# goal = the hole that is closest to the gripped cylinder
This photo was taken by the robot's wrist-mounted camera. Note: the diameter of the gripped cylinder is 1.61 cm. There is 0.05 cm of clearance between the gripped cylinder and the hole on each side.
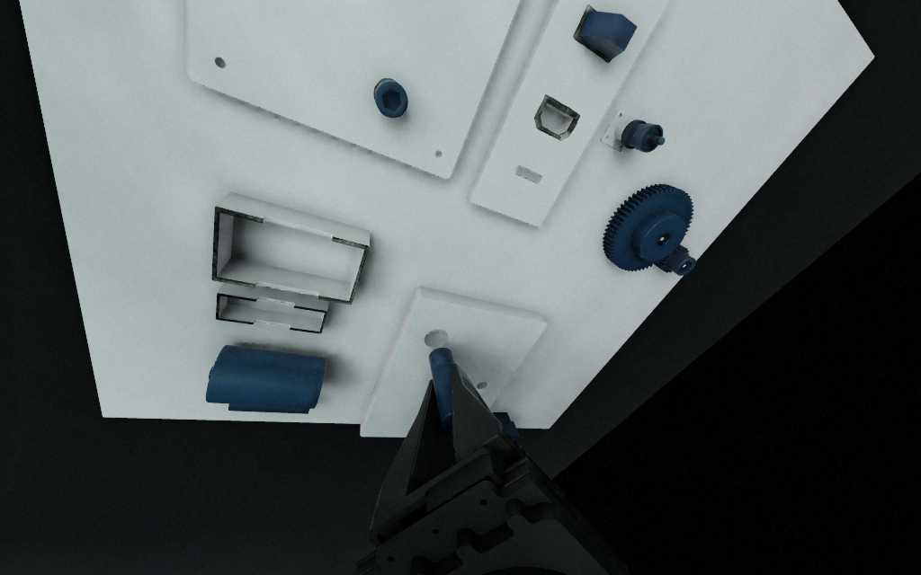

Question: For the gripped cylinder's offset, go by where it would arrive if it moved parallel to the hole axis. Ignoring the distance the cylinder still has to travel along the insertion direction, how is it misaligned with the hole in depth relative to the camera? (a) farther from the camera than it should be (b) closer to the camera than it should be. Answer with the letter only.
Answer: a

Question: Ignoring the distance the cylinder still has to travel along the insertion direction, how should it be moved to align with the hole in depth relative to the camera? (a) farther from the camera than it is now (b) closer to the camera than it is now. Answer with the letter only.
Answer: b

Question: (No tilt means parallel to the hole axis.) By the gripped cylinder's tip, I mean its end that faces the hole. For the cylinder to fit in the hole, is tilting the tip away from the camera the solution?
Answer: No

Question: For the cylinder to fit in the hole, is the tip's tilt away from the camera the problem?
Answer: Yes
